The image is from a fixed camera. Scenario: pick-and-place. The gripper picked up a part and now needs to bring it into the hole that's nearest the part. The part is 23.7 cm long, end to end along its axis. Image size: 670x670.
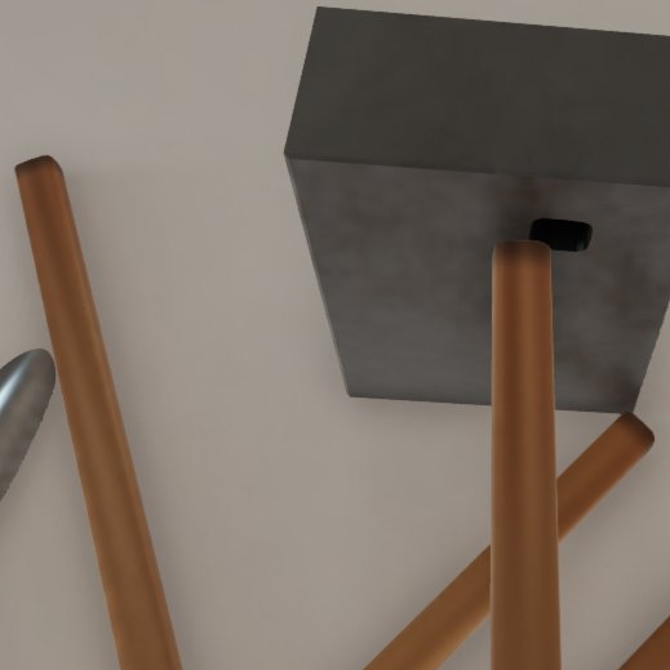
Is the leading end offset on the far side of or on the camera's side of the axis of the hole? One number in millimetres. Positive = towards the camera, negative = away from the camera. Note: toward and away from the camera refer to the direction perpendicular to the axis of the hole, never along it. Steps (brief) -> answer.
Leading end at (521, 250), hole at (560, 235)
Gap along the axis ≈ 2.2 mm
Pushed straight in, it lands at (522, 236)
Its miss has a component of 3.4 px away from the camera
Scale that way ≈ 3.71 px/mm
Offset = 3.4 / 3.71 = 0.9 mm
Final answer: -0.9
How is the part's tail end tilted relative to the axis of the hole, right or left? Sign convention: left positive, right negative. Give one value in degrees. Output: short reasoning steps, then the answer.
Leading end at (521, 250)
30 mm back along its center line: (523, 476)
If it were straight, that would be at (503, 472)
The difference has a component of 19.8 px right
At about 8.44 px/mm, that's 19.8 / 8.44 = 2.3 mm
Its tail end leans asin(2.3 / 30) = 4° that way, so its leading end points left
Final answer: -4
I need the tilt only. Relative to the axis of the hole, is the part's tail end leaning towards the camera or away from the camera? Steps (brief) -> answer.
Leading end at (521, 250)
30 mm back along its center line: (523, 476)
If it were straight, that would be at (503, 472)
The difference has a component of 3.0 px away from the camera
At about 2.66 px/mm, that's 3.0 / 2.66 = 1.1 mm
Its tail end leans asin(1.1 / 30) = 2° that way, so its leading end points towards the camera
Final answer: away
